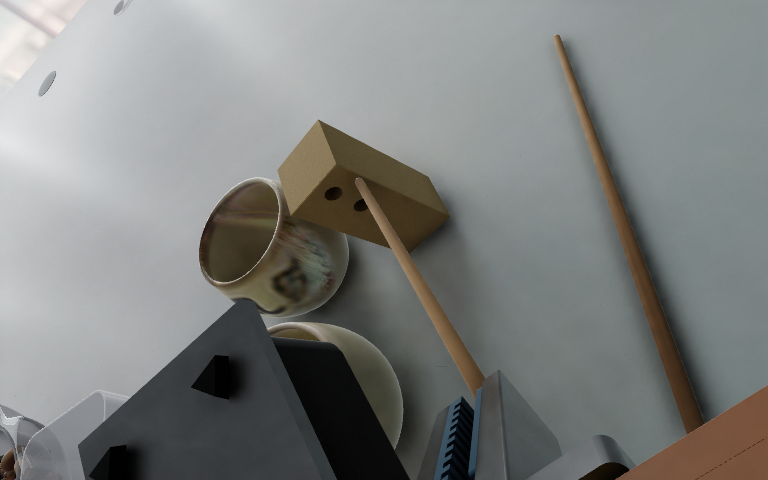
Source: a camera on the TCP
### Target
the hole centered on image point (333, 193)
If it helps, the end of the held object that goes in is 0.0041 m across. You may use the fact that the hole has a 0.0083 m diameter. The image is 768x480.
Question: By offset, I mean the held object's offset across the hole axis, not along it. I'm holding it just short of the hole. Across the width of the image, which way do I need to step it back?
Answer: To the left.

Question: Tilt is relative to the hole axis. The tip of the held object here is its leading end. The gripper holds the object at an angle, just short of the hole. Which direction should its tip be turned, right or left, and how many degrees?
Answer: Right, 4 degrees

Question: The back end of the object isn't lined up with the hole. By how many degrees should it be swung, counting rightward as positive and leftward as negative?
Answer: -4°

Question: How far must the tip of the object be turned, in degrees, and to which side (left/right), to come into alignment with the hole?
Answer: 4 degrees, right

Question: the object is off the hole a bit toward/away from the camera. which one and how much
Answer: toward, 4.9 mm

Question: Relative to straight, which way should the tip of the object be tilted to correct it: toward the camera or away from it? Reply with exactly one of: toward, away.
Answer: toward
